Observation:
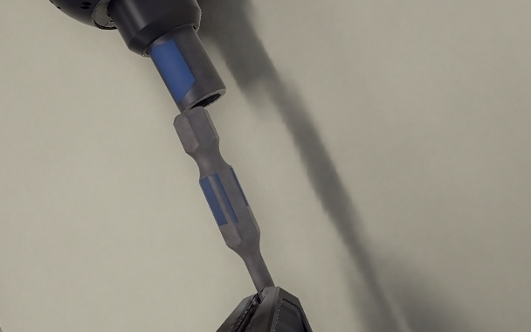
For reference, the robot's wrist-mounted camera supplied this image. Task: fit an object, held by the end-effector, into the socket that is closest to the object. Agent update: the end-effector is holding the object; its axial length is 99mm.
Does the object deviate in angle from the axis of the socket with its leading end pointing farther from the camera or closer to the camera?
Closer
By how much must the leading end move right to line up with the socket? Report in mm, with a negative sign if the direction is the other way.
+3.7
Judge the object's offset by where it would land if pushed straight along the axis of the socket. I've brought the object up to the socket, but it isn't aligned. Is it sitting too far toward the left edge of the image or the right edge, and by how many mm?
The left edge, 3.7 mm
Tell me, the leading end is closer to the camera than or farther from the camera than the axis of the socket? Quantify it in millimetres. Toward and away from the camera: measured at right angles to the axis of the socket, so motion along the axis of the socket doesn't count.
Closer, 8.5 mm
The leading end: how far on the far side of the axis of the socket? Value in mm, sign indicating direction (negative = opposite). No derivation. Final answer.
-8.5
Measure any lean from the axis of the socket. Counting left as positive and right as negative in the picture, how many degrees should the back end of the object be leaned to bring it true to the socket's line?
-5°
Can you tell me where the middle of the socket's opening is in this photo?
[205, 102]
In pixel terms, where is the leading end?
[188, 111]
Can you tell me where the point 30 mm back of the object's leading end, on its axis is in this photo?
[254, 261]
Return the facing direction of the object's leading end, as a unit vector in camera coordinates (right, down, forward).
[-0.40, -0.91, 0.01]
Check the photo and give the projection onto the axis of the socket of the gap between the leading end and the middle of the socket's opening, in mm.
1.6 mm
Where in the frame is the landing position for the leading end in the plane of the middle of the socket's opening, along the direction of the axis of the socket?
[183, 104]
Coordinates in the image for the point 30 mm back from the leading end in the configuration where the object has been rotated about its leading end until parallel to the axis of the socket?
[266, 256]
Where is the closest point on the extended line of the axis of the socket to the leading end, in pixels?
[208, 109]
